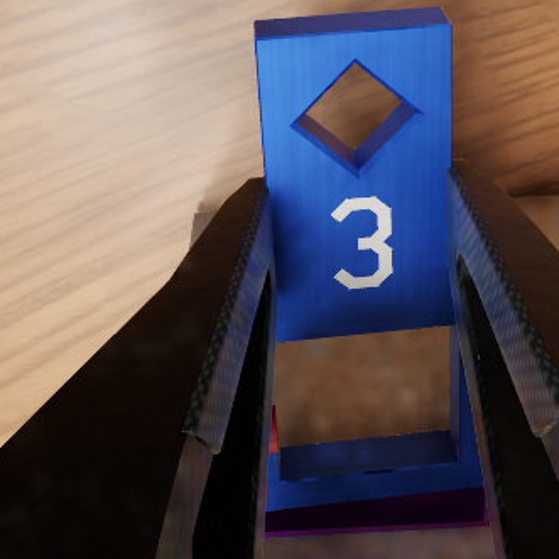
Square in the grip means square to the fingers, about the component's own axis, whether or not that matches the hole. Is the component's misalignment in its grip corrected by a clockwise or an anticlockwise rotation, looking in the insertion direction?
Clockwise
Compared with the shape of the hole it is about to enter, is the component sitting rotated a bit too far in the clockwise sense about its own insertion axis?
No
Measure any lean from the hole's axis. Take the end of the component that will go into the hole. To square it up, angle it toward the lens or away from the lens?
Away from the lens
